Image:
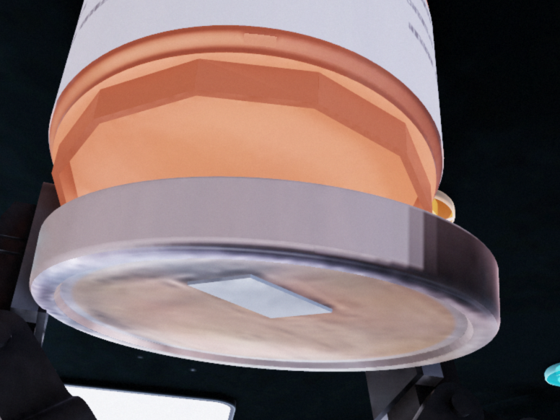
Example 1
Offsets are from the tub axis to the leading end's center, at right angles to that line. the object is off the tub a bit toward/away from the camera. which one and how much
toward, 4.5 mm

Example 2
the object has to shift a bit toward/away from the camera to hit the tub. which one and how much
away, 4.5 mm

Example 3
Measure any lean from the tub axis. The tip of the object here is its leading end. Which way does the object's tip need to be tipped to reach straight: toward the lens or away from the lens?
Away from the lens, by 10°.

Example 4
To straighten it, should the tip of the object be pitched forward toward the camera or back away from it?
The tip should be pitched back away from the camera.

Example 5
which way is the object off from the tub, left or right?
right
